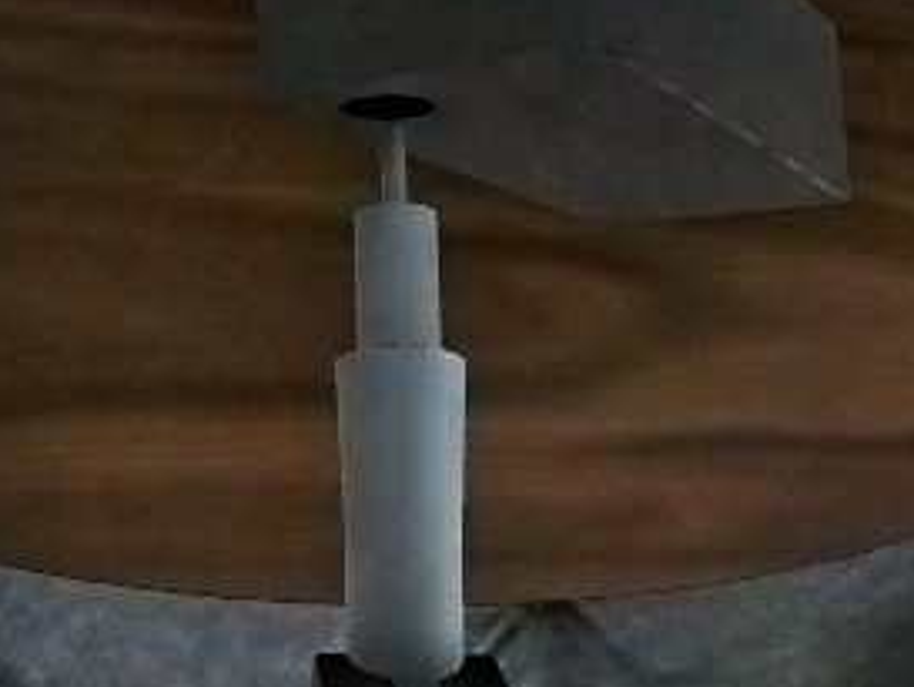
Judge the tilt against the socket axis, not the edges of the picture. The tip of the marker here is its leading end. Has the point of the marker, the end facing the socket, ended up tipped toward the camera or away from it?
Away from it
